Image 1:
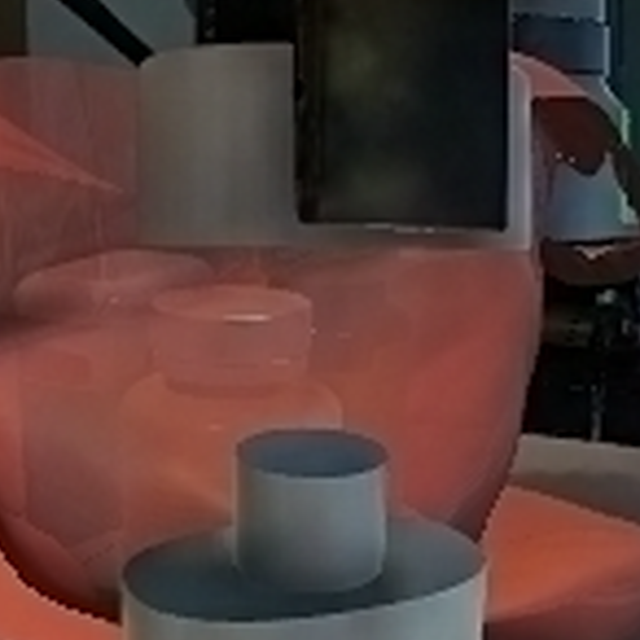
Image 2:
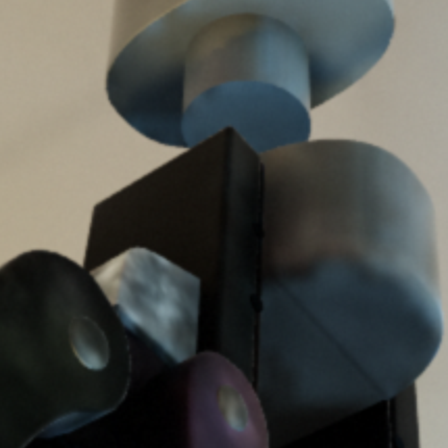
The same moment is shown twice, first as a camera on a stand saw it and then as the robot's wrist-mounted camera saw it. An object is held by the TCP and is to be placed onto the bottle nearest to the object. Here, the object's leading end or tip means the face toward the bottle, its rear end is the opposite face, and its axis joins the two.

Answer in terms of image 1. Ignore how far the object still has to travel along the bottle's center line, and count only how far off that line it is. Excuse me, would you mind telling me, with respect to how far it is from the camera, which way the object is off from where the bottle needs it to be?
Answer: Too far from the camera
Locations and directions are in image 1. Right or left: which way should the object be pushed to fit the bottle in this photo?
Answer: It should be pushed to the left.
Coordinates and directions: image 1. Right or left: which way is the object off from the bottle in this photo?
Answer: It's off to the right.
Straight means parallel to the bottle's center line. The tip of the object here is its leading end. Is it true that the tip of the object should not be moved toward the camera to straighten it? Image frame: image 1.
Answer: Yes
